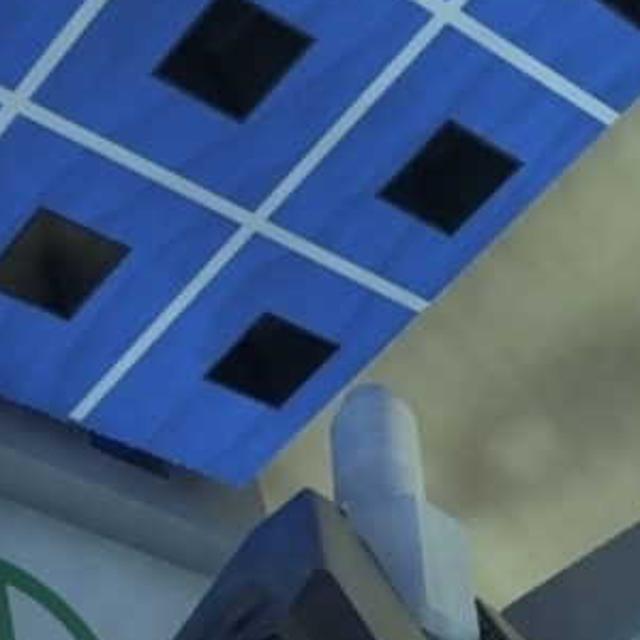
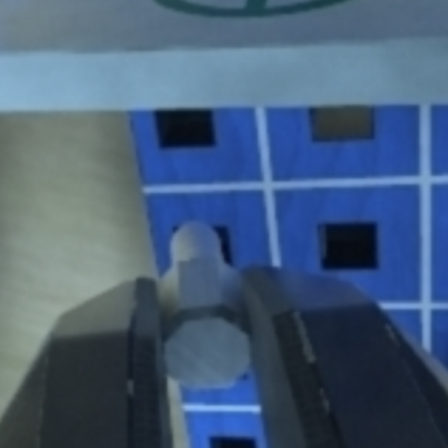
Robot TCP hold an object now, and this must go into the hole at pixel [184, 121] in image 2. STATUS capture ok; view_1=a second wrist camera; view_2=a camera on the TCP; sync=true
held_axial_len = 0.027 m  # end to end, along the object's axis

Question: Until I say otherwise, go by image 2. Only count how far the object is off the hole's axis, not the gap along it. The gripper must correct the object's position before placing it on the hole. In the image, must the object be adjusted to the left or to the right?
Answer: To the left
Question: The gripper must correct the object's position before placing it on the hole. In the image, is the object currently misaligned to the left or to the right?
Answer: To the right
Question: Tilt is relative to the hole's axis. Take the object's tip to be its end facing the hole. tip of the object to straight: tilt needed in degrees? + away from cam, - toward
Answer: -8°
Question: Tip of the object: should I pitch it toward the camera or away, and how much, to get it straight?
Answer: Toward, 8°
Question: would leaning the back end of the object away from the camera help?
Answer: yes
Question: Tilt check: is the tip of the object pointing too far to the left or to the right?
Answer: left
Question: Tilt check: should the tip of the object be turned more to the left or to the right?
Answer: right
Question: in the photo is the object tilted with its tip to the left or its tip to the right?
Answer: left
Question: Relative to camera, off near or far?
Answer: Far
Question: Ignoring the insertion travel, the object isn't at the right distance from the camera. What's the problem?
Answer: It's too far from the camera.
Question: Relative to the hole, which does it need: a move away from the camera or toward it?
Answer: toward
